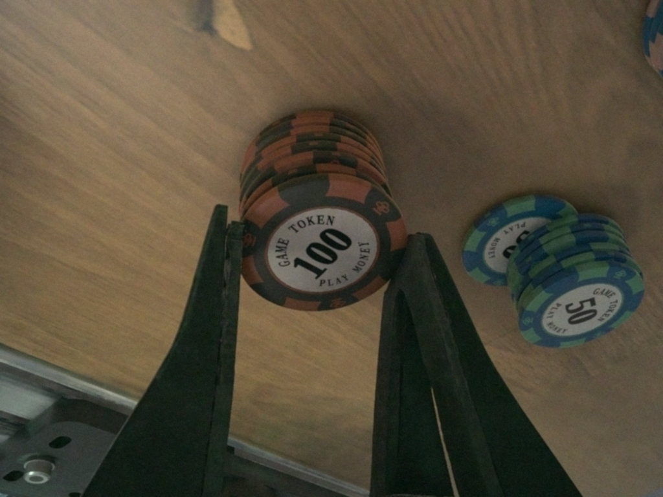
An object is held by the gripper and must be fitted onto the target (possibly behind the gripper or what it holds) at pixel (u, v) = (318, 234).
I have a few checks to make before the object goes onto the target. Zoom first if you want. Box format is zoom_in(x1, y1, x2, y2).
zoom_in(120, 60, 460, 400)
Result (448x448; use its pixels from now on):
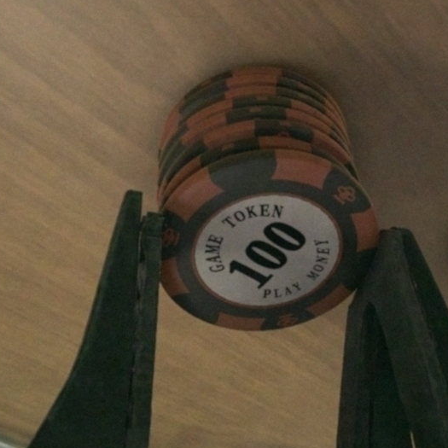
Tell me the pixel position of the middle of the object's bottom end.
(265, 242)
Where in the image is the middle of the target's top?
(261, 230)
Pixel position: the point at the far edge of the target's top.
(271, 298)
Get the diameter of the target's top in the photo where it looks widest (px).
208 px
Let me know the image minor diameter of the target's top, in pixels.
151 px
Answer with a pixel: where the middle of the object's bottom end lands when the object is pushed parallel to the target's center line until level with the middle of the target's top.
(259, 205)
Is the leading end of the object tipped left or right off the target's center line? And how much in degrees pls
left, 1°
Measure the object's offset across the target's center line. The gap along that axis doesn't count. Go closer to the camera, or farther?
Farther.
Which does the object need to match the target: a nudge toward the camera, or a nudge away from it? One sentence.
It needs a nudge away from the camera.
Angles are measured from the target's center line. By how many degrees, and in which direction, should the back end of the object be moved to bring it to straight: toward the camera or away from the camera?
4°, away from the camera
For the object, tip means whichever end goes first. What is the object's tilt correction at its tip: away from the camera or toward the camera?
The tip needs 4° toward the camera.
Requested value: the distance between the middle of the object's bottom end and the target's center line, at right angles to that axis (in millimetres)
6.4 mm
